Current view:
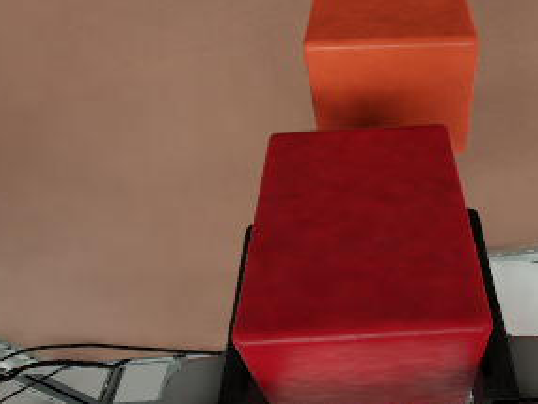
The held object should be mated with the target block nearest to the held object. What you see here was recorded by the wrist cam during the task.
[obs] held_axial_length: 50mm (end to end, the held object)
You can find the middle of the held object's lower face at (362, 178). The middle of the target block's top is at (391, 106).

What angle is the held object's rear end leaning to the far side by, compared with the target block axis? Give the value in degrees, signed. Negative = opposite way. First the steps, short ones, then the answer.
If it were straight, the held object would be seen about 56° from end-on
It's seen about 55° from end-on
Its rear end leans 56 - 55 = 1° to the near side, so its leading end points to the far side
Final answer: -1
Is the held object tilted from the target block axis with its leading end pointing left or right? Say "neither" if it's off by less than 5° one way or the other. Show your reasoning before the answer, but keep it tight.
Leading end at (362, 178)
30 mm back along its center line: (365, 283)
If it were straight, that would be at (358, 284)
The difference has a component of 6.4 px right
At about 4.03 px/mm, that's 6.4 / 4.03 = 1.6 mm
Its rear end leans asin(1.6 / 30) = 3° that way, so its leading end points left
Final answer: neither
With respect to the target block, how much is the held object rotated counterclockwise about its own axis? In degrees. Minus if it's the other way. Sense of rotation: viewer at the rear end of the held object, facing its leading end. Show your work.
Across its leading end, its midline runs from (283, 182) to (441, 174)
Matched to the target block, that would run from (283, 183) to (441, 173)
So it's rolled about 1° clockwise
Final answer: -1
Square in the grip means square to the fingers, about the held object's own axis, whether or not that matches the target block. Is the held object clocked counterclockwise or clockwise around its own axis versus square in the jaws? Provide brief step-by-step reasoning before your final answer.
Across its leading end, its midline runs from (283, 182) to (441, 174)
Square in the fingers, that would run from (283, 184) to (441, 172)
So it's rolled about 2° clockwise
Final answer: clockwise
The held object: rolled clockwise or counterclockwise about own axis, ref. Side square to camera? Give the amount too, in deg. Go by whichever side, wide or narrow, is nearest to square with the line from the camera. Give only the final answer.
2° counterclockwise
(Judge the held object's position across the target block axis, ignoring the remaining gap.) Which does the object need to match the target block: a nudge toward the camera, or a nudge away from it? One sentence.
It needs a nudge toward the camera.
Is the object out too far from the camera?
Yes
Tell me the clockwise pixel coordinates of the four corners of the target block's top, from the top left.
(301, 46), (480, 41), (465, 156), (321, 158)
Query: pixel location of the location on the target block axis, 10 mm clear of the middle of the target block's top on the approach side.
(392, 132)
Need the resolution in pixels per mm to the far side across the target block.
2.2
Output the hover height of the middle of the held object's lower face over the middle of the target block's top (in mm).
15.4
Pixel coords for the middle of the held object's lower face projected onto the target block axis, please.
(393, 147)
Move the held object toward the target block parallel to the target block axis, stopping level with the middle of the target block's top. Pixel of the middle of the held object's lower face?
(363, 137)
